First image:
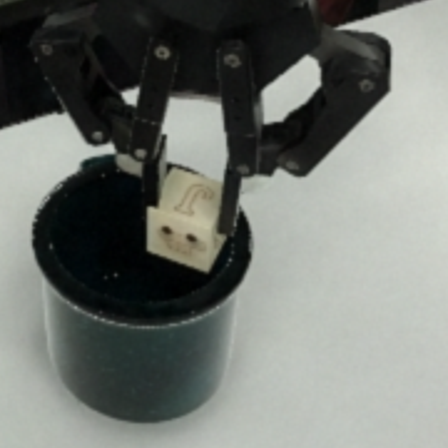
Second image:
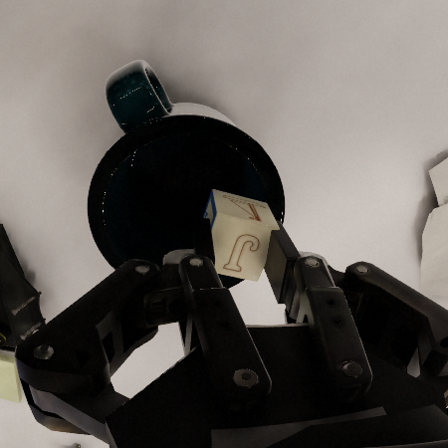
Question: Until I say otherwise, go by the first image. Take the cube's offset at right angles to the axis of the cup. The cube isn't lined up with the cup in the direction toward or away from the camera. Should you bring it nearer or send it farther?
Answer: Farther

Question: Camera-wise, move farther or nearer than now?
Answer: Farther

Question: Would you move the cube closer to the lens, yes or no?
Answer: No

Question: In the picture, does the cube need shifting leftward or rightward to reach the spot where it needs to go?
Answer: It needs shifting leftward.

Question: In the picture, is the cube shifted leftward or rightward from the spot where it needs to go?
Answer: It's shifted rightward.

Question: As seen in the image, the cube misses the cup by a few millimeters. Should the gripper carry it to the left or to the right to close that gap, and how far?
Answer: To the left, 22.6 mm

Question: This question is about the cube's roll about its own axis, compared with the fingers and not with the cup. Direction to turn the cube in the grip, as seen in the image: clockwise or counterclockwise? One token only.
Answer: counterclockwise
